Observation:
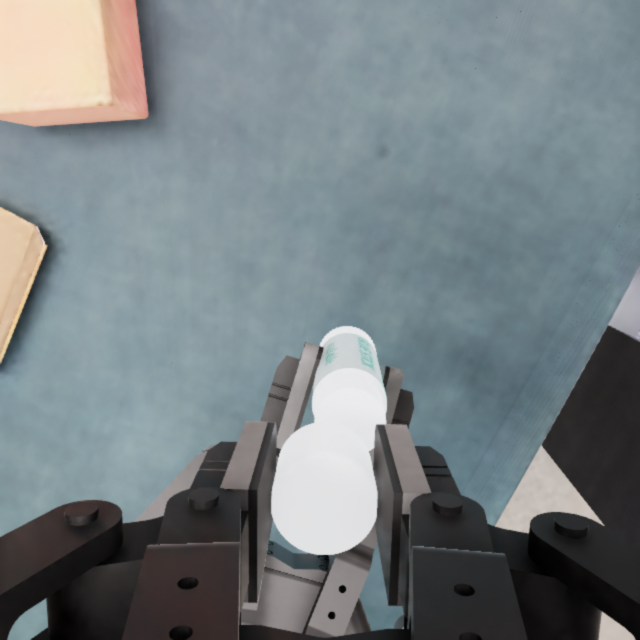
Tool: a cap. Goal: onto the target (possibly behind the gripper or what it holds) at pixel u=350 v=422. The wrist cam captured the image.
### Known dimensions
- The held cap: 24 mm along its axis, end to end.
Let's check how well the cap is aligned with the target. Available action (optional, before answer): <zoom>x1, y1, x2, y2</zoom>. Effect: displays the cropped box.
<zoom>210, 320, 430, 540</zoom>
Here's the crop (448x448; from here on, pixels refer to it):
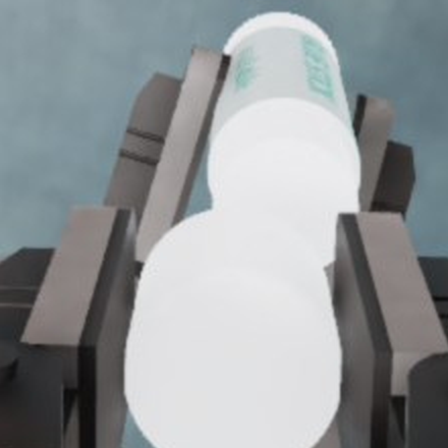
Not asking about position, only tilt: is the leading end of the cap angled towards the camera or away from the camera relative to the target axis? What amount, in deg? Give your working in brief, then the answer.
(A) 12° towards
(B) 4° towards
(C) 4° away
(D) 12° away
If it were straight, the cap would be seen about 23° from end-on
It's seen about 19° from end-on
Its tail end leans 23 - 19 = 4° towards the camera, so its leading end points away from the camera
So: C
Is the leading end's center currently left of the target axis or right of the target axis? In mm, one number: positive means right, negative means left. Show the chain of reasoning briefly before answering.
Leading end at [233, 299], target at [285, 209]
Gap along the axis ≈ 22.7 mm
Pushed straight on, it lands at [236, 233]
Its miss has a component of 49.1 px left
Scale that way ≈ 7.22 px/mm
Offset = 49.1 / 7.22 = 6.8 mm
So: -6.8
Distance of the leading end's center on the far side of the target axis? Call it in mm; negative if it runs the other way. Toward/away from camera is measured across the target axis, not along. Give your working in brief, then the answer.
Leading end at [233, 299], target at [285, 209]
Gap along the axis ≈ 22.7 mm
Pushed straight on, it lands at [236, 233]
Its miss has a component of 24.4 px away from the camera
Scale that way ≈ 6.86 px/mm
Offset = 24.4 / 6.86 = 3.6 mm
So: 3.6
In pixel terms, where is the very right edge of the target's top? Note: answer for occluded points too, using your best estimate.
[359, 209]
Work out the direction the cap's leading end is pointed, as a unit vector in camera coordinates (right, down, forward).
[0.01, -0.13, 0.99]
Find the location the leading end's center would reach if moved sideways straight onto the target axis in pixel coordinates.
[288, 272]
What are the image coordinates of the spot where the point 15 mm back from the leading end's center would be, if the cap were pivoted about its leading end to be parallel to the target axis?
[230, 354]
